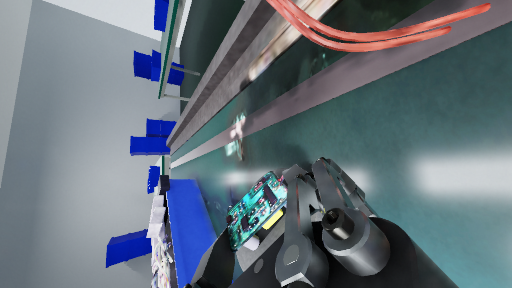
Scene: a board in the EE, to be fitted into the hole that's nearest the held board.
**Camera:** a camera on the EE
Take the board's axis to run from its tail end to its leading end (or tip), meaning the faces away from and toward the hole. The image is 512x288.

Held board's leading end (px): [270, 217]
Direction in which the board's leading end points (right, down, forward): [0.66, 0.64, 0.39]
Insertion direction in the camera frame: [0.72, 0.53, 0.44]
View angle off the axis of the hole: 48 degrees
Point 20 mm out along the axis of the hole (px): [253, 207]
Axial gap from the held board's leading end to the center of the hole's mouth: 7.2 mm
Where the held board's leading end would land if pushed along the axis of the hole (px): [275, 220]
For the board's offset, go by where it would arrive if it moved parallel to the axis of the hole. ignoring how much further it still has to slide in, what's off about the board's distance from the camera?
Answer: it's too close
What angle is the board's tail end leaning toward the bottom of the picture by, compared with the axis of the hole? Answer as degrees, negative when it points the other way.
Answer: -8
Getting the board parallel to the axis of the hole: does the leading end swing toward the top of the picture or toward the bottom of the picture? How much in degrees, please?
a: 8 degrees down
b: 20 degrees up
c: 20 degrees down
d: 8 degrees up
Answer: d
